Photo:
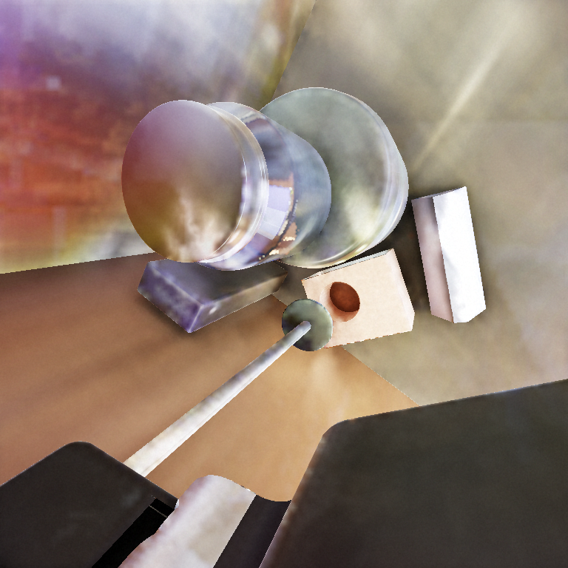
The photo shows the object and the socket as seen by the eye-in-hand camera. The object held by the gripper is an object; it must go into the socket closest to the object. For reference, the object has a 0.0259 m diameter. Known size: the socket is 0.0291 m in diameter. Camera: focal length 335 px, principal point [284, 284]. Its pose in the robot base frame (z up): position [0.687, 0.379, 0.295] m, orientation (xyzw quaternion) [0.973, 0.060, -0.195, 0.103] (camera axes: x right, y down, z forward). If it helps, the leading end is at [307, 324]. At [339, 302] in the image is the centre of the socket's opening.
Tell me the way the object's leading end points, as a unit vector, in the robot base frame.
[0.01, -0.01, -1.00]
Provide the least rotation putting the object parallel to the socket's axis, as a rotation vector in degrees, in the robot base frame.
[0, 0, 0]
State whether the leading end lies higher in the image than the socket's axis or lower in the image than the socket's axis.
Higher
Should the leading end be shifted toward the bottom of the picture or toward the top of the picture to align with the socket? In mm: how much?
Down, 7.7 mm
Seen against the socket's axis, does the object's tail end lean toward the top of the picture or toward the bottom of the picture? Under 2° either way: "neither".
neither
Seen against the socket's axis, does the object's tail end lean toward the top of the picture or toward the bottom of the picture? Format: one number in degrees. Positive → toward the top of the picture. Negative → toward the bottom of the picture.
0
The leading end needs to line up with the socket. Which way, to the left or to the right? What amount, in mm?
Left, 3.6 mm
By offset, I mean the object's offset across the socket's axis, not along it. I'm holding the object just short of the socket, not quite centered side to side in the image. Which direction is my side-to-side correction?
Leftward.
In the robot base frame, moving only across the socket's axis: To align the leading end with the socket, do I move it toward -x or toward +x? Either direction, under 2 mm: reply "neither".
-x
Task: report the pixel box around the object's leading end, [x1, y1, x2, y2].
[282, 298, 333, 350]
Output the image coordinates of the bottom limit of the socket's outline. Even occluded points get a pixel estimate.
[338, 322]
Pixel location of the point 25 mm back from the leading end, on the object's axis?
[287, 341]
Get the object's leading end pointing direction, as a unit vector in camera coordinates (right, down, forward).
[0.40, -0.17, 0.90]
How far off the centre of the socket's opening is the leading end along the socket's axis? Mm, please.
79.1 mm
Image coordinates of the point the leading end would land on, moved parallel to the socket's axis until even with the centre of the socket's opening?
[344, 291]
